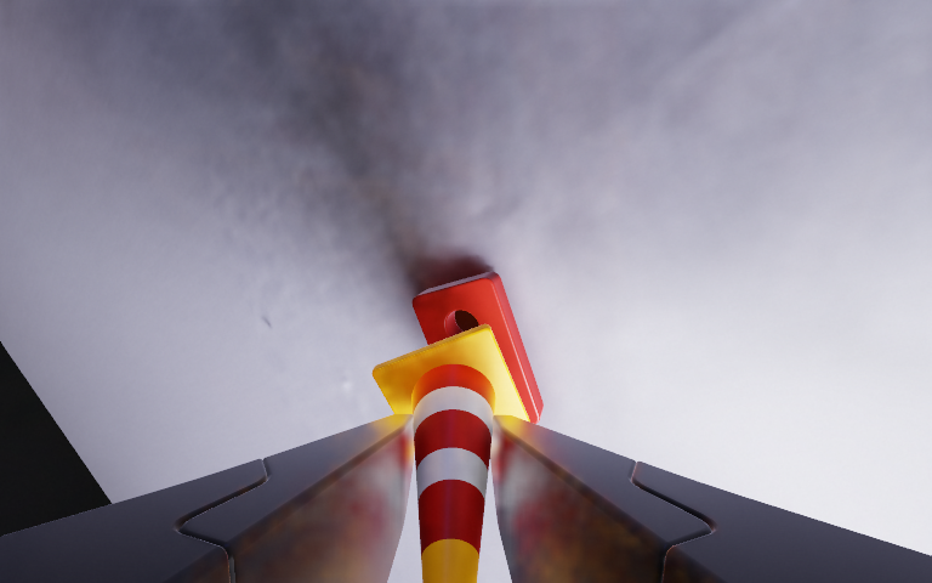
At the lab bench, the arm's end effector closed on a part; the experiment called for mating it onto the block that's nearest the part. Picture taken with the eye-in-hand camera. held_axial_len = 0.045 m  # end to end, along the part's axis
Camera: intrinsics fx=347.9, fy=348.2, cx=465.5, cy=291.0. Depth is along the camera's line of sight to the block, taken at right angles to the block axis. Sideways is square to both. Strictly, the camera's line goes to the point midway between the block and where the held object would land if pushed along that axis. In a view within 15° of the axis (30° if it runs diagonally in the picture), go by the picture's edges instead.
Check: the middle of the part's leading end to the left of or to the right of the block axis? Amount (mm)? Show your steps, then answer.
Leading end at (453, 393), block at (474, 360)
Gap along the axis ≈ 16.0 mm
Pushed straight on, it lands at (477, 360)
Its miss has a component of 2.0 px to the right
Scale that way ≈ 3.69 px/mm
Offset = 2.0 / 3.69 = 0.5 mm
Answer: Right, 0.5 mm

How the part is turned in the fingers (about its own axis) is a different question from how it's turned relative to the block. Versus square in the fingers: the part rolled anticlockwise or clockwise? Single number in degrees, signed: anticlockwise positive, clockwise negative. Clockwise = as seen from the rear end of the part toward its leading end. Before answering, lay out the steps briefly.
Across its leading end, its midline runs from (399, 413) to (510, 373)
Square in the fingers, that would run from (393, 393) to (513, 394)
So it's rolled about 24° anticlockwise
Answer: 24

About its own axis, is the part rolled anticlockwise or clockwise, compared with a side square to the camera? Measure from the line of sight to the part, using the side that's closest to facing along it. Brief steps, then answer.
Across its leading end, its midline runs from (399, 413) to (510, 373)
Square to the camera, that would run from (393, 393) to (513, 394)
So it's rolled about 24° anticlockwise
Answer: Anticlockwise

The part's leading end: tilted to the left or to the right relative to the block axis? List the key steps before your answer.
Leading end at (453, 393)
30 mm back along its center line: (451, 513)
If it were straight, that would be at (378, 502)
The difference has a component of 65.8 px to the right
At about 6.65 px/mm, that's 65.8 / 6.65 = 9.9 mm
Its rear end leans asin(9.9 / 30) = 19° that way, so its leading end points to the left
Answer: Left

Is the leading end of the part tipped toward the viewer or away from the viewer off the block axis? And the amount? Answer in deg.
Away, 12°

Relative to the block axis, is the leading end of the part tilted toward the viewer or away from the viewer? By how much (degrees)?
Away, 12°
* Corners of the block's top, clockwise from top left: (408, 299), (490, 275), (543, 424), (462, 430)
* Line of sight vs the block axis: 36°
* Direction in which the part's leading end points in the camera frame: [-0.02, -0.32, 0.95]
